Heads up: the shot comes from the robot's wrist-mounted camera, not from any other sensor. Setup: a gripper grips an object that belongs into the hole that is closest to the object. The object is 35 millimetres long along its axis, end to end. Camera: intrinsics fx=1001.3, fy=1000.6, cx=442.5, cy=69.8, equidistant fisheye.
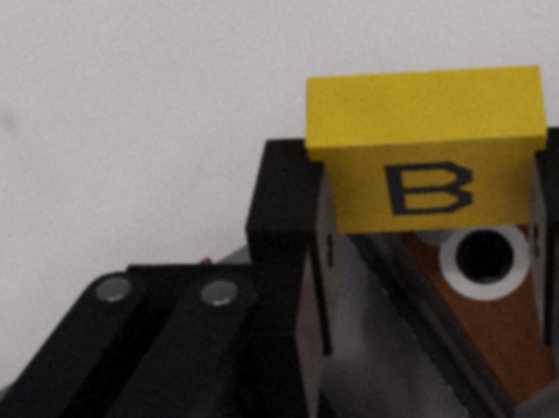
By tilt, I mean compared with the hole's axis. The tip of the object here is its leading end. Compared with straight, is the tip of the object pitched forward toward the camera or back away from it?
The tip is pitched forward toward the camera.
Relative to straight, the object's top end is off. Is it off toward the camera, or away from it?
away
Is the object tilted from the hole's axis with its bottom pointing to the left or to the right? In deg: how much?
0°
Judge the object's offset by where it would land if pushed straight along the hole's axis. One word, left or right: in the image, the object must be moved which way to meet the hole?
right
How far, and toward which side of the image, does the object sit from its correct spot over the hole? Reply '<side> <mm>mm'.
left 7.2mm
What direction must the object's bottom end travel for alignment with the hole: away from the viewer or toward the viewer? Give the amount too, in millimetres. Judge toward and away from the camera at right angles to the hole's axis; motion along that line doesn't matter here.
1.2 mm away
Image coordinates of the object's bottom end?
(435, 231)
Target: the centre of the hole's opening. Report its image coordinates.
(485, 256)
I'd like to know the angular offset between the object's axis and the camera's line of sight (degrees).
23
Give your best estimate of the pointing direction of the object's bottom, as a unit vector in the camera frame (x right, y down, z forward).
[0.03, 0.54, 0.84]
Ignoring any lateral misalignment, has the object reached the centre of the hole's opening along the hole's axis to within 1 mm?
no
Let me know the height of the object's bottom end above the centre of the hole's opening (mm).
15.3
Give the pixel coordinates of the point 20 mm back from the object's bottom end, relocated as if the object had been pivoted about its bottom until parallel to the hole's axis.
(430, 176)
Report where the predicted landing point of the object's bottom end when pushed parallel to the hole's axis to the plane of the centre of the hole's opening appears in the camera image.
(438, 264)
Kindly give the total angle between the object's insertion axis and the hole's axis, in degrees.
4
